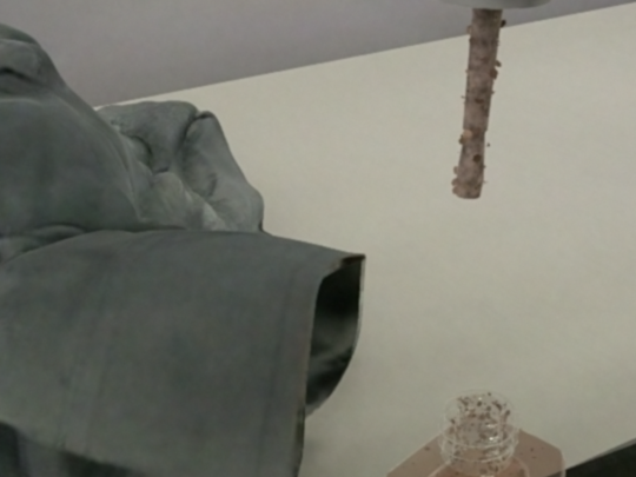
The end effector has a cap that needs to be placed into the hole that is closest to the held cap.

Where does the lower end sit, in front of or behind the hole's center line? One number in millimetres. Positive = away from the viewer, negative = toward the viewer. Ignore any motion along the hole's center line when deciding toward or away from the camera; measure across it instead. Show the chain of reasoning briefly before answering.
Lower end at [465, 199], hole at [480, 406]
Gap along the axis ≈ 34.6 mm
Pushed straight in, it lands at [453, 419]
Its miss has a component of 14.8 px toward the viewer
Scale that way ≈ 3.74 px/mm
Offset = 14.8 / 3.74 = 4.0 mm
Answer: -4.0
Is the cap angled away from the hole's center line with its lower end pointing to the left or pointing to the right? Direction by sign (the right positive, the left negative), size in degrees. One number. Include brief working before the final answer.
Lower end at [465, 199]
20 mm back along its center line: [481, 40]
If it were straight, that would be at [474, 42]
The difference has a component of 7.6 px to the right
At about 8.43 px/mm, that's 7.6 / 8.43 = 0.9 mm
Its upper end leans asin(0.9 / 20) = 3° that way, so its lower end points to the left
Answer: -3
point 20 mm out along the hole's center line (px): [488, 286]
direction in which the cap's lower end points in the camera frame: [-0.02, 0.86, 0.51]
